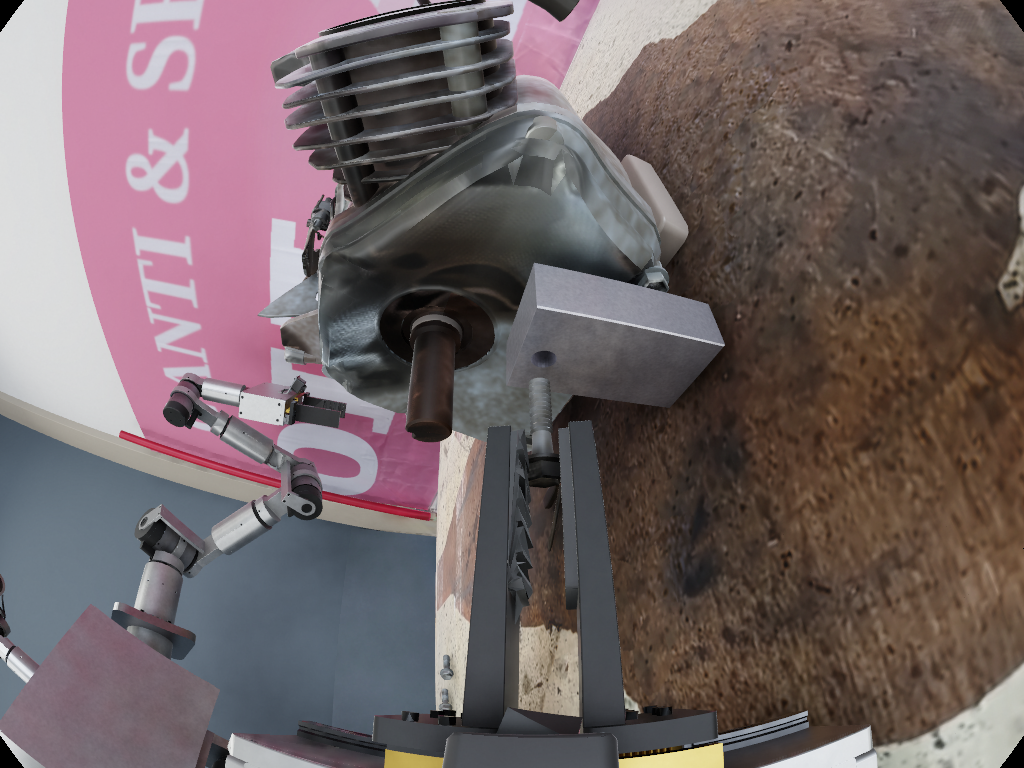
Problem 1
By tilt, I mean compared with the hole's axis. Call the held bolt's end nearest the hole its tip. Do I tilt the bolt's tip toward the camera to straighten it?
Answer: No.
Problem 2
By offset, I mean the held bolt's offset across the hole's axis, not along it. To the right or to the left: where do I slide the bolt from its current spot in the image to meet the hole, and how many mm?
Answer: To the right, 2.1 mm
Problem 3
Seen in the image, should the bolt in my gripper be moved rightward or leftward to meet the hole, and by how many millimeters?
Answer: Rightward, 2.1 mm
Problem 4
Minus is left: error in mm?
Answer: -2.1 mm
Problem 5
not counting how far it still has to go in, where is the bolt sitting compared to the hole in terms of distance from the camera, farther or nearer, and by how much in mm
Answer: farther, 3.9 mm
